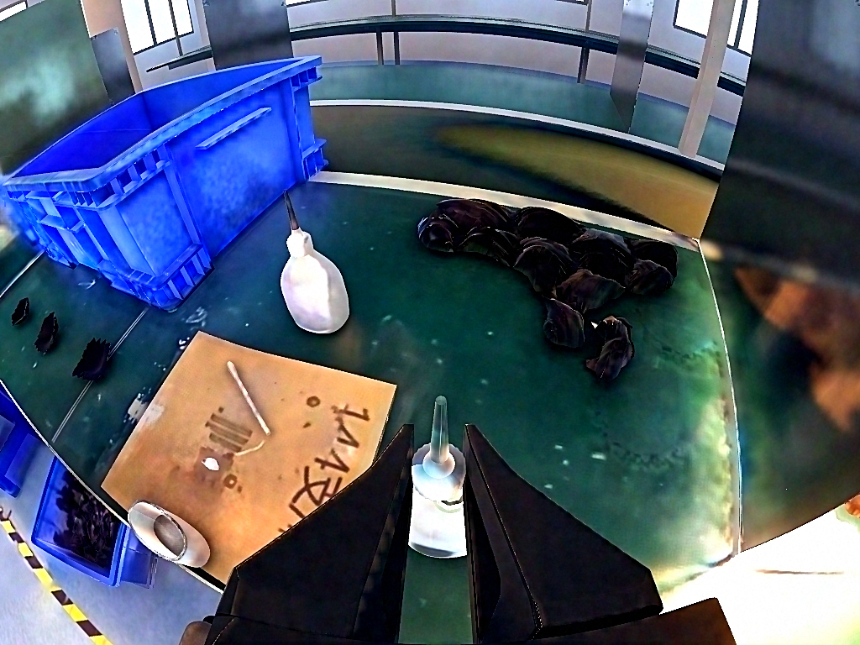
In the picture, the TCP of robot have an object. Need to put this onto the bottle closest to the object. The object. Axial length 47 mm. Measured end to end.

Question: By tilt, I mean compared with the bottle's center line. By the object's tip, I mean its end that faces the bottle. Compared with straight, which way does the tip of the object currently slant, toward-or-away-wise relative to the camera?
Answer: Toward the camera
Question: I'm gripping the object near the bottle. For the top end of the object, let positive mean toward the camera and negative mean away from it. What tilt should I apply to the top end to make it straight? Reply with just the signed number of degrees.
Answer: 2
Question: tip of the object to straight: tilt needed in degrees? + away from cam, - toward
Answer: +2°
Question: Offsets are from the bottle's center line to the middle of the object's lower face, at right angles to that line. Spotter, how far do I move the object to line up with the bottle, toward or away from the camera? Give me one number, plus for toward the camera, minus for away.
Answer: -3 mm
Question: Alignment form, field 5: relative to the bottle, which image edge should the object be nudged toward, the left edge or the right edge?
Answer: Right edge
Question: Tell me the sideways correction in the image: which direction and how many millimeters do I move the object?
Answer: Right, 5 mm
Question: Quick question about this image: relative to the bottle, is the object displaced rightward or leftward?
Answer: It's displaced leftward.
